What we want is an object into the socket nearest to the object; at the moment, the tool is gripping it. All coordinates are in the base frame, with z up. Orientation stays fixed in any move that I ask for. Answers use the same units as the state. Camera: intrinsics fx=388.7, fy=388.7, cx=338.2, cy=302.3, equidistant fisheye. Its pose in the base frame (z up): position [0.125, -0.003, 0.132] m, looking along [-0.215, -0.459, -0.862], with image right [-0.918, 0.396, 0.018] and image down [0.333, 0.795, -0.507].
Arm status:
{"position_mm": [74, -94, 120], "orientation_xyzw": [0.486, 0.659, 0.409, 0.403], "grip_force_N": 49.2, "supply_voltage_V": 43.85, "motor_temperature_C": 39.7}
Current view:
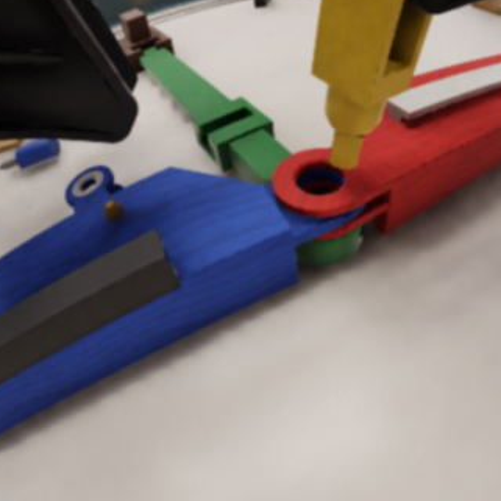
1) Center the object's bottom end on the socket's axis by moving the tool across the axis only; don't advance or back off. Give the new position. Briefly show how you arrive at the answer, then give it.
Now at [74, -94, 120]
Move by [7, -4, 0]
x: 74 + 7 = 81
y: -94 - 4 = -98
z: 120 + 0 = 120
Answer: [81, -98, 120]
